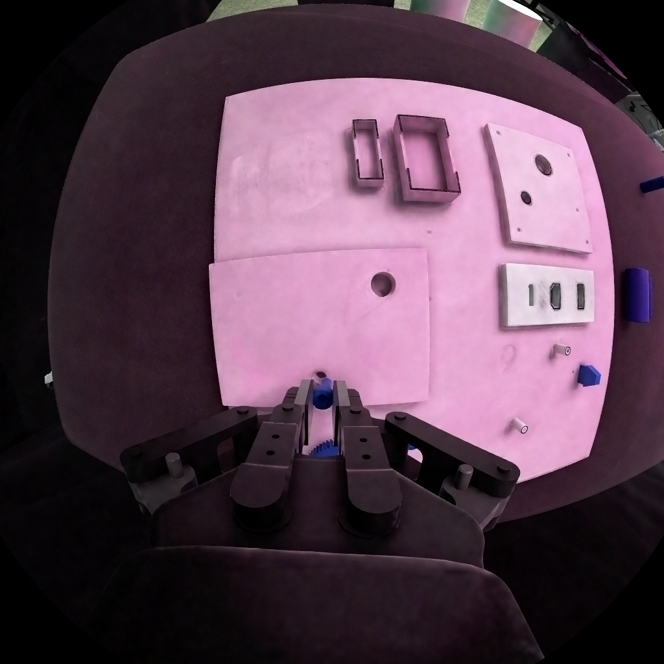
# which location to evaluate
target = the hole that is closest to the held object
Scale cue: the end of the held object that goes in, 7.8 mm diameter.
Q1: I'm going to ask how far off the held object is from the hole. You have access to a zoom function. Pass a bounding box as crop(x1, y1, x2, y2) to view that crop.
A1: crop(280, 320, 380, 420)
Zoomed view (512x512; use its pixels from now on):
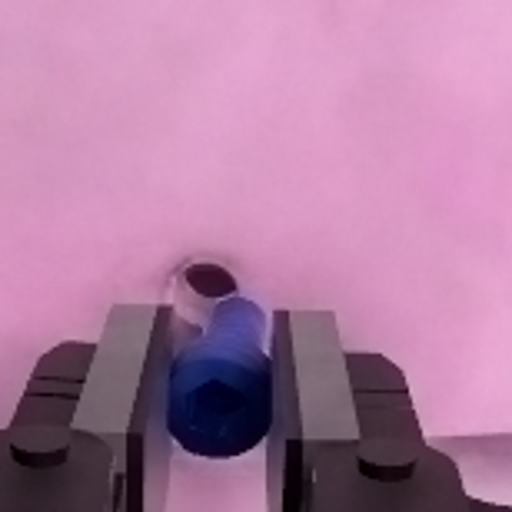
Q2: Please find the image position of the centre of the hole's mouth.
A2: (205, 295)
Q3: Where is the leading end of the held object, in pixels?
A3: (237, 324)
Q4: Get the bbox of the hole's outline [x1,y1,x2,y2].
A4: [173, 264, 237, 325]
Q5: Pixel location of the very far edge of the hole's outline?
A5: (197, 324)
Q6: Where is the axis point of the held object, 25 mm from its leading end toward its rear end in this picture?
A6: (217, 403)
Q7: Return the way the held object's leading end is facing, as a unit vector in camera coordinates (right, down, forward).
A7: [0.07, -0.17, 0.98]
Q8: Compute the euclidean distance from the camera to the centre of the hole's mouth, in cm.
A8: 17.9 cm
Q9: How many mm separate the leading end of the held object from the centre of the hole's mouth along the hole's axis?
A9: 5 mm
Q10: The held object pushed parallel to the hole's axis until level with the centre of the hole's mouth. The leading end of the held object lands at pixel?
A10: (240, 312)
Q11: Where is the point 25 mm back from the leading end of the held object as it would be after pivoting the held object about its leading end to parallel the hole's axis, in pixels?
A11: (220, 394)
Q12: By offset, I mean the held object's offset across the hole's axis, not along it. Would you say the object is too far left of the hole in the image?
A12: No
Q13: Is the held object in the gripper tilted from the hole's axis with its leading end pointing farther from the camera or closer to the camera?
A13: closer
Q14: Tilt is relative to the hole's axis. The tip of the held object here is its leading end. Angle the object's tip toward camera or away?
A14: away
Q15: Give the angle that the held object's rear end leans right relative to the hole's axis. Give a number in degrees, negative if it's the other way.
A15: 0
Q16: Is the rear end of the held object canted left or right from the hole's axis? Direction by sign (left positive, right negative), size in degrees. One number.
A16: 0
